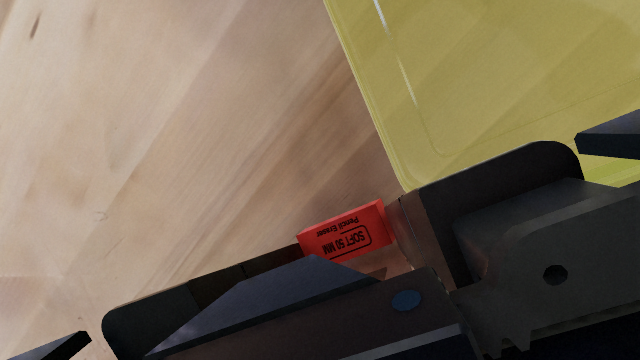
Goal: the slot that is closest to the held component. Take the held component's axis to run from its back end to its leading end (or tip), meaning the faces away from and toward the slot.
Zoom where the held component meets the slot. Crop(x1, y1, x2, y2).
crop(250, 110, 500, 360)
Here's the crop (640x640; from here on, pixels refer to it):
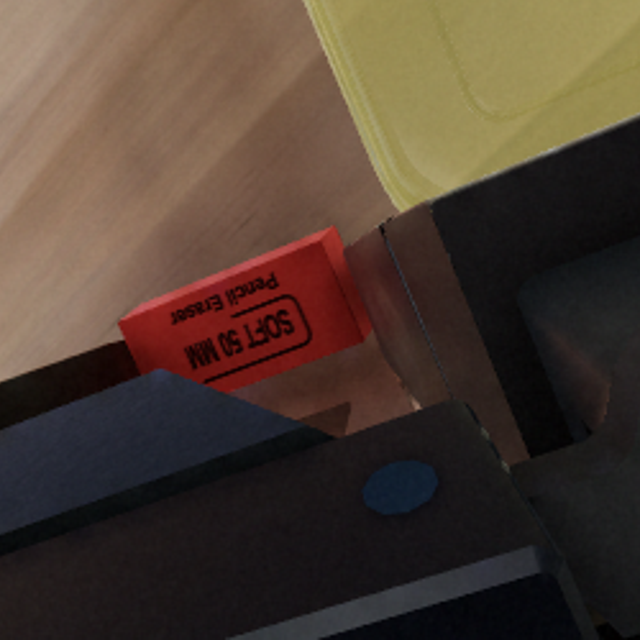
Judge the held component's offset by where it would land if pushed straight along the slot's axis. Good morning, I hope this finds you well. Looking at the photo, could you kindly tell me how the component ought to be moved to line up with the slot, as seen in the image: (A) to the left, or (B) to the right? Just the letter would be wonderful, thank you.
A
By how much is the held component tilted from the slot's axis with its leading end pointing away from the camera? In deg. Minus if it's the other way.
-11
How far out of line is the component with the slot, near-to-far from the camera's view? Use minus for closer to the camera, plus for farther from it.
+3.2 mm
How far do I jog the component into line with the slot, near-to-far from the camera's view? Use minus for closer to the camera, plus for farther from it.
-3.2 mm
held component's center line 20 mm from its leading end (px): (225, 274)
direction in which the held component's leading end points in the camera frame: [0.41, 0.91, 0.07]
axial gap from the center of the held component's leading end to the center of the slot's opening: 11.5 mm
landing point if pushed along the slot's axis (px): (292, 417)
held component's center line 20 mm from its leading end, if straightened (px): (226, 281)
